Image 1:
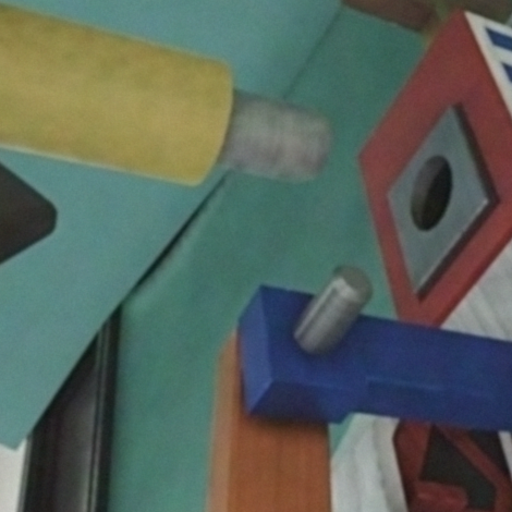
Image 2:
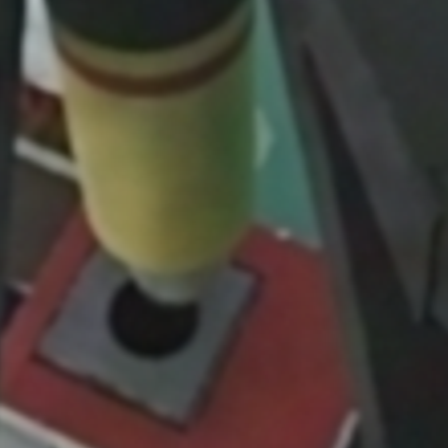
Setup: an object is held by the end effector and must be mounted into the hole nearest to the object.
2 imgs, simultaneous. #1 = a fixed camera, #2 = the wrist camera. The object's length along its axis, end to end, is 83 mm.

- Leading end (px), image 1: (317, 148)
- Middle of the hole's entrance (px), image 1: (430, 193)
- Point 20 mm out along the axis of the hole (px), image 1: (337, 168)
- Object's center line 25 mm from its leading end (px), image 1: (186, 117)
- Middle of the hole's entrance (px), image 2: (154, 314)
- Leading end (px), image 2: (180, 264)
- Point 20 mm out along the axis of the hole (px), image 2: (146, 263)
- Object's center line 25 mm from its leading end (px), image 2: (171, 179)
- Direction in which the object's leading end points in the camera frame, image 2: [0.01, 0.59, 0.81]
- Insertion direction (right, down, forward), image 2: [0.00, 0.57, 0.82]
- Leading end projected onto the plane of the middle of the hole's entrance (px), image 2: (186, 324)
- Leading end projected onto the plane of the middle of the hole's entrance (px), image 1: (422, 176)
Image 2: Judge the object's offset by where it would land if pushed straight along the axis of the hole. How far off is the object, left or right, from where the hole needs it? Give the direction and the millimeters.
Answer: 5 mm right
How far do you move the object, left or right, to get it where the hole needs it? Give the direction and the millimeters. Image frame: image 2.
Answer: 5 mm left
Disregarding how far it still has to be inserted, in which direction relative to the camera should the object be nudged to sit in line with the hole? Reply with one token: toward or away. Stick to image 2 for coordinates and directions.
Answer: away
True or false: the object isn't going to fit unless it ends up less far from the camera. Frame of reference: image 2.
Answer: False
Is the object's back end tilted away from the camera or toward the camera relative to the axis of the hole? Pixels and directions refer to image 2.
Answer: Away
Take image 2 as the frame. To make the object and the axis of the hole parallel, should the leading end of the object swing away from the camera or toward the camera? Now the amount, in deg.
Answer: 1.8° away
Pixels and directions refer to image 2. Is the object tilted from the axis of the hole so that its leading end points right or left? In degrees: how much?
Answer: 0.3° right
